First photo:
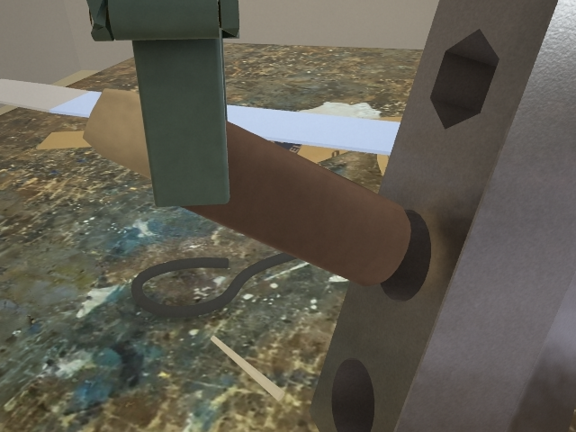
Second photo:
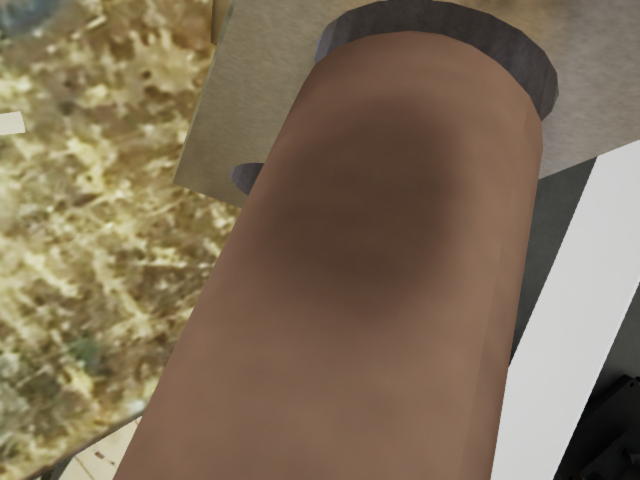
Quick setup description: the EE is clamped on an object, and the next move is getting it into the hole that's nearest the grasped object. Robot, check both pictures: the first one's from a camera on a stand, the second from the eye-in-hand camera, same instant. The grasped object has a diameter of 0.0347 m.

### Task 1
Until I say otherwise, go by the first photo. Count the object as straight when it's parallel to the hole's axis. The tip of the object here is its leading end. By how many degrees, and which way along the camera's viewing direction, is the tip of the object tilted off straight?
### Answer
3° toward the camera
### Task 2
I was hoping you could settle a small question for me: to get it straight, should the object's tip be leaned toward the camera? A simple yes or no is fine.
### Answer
No
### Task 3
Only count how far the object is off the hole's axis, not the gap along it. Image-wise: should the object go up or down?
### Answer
Down
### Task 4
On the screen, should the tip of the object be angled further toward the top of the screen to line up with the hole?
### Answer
Yes
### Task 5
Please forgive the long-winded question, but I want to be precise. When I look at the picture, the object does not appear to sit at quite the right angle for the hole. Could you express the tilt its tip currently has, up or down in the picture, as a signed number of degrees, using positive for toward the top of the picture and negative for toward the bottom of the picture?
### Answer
-15°
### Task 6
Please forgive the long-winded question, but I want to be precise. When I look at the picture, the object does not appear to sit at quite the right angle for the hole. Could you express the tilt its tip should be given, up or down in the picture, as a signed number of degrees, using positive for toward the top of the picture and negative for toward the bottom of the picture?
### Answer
+15°
